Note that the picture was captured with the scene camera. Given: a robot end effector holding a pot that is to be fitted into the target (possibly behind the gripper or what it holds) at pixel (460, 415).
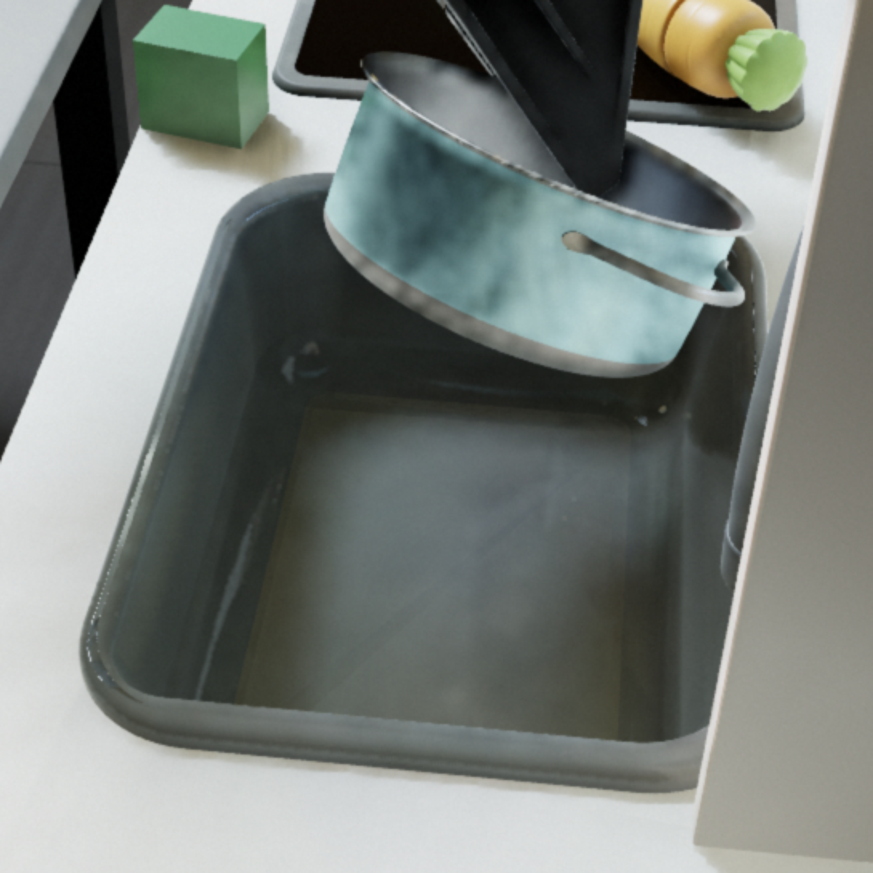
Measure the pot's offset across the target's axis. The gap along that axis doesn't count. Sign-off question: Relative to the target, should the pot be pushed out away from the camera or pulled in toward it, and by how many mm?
In toward the camera, 24.0 mm
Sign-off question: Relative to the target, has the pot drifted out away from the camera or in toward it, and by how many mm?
Out away from the camera, 24.0 mm
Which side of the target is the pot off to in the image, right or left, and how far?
Right, 7.6 mm
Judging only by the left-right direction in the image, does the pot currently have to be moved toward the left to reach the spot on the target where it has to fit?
Yes
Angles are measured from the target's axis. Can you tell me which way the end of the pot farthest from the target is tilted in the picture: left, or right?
Right
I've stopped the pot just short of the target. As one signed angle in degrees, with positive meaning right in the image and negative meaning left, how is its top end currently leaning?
20°
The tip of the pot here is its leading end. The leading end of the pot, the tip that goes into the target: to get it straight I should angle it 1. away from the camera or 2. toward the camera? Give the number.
1
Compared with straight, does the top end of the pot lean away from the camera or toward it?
away
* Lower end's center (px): (490, 302)
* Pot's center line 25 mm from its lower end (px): (523, 225)
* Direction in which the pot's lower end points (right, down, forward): [-0.38, 0.89, 0.27]
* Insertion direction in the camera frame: [-0.02, 0.79, 0.62]
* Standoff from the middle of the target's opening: 23.5 mm
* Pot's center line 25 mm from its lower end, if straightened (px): (493, 233)
